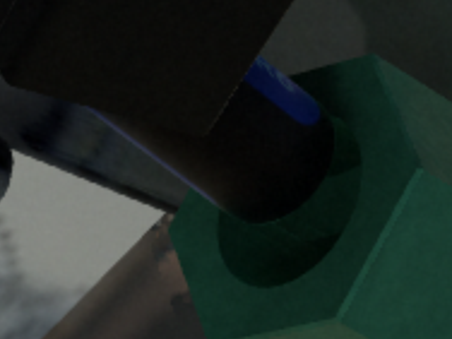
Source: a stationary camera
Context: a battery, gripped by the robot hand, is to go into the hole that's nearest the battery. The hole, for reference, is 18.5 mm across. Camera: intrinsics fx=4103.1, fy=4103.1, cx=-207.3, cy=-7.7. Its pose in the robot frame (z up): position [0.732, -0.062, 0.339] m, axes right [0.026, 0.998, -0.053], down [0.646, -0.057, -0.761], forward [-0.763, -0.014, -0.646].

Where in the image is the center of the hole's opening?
x=288, y=199
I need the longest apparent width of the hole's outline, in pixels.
190
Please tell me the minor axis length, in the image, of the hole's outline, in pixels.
124
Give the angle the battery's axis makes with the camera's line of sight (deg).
47
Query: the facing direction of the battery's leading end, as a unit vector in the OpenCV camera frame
[0.65, 0.48, 0.59]
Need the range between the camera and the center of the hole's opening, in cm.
40.3 cm
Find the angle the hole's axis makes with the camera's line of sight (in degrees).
49
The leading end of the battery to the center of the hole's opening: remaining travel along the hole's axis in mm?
3 mm
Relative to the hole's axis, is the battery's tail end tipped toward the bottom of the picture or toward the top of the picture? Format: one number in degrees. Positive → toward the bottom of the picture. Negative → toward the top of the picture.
-5
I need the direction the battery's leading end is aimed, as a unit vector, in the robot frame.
[-0.12, 0.62, -0.78]
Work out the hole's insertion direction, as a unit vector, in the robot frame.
[-0.13, 0.69, -0.71]
